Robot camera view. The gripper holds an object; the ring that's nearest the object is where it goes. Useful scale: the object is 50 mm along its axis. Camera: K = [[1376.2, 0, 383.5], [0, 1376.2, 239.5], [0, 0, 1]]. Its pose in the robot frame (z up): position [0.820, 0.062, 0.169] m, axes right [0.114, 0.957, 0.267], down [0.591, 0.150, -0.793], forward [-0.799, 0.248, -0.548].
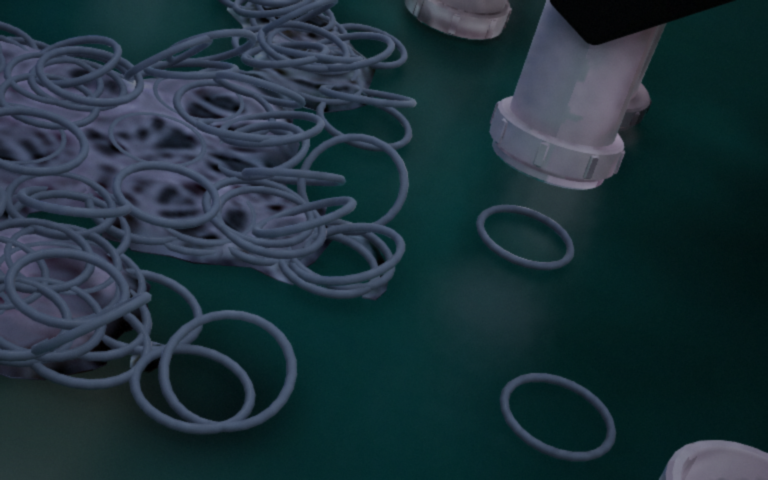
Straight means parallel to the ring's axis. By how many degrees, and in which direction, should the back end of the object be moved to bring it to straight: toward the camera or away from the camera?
9.1°, toward the camera
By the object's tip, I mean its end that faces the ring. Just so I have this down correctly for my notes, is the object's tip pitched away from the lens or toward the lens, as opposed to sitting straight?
Toward
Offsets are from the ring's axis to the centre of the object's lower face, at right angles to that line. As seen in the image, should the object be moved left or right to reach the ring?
Right
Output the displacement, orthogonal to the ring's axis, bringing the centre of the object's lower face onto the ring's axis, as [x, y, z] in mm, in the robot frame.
[0.8, 1.5, 0.0]
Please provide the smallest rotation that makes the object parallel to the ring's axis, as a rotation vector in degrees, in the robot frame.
[2, 9, 0]
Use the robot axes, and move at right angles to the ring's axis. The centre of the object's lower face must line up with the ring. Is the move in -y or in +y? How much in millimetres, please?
1.5 mm +y
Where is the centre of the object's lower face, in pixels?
(546, 163)
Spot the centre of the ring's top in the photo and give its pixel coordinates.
(526, 233)
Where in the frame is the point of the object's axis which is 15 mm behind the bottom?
(568, 104)
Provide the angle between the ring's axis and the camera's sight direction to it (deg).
59.0
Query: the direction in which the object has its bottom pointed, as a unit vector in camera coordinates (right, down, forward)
[-0.28, 0.87, 0.41]
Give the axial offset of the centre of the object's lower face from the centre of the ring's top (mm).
19.1
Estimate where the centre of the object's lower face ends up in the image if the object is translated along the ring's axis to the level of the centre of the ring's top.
(519, 230)
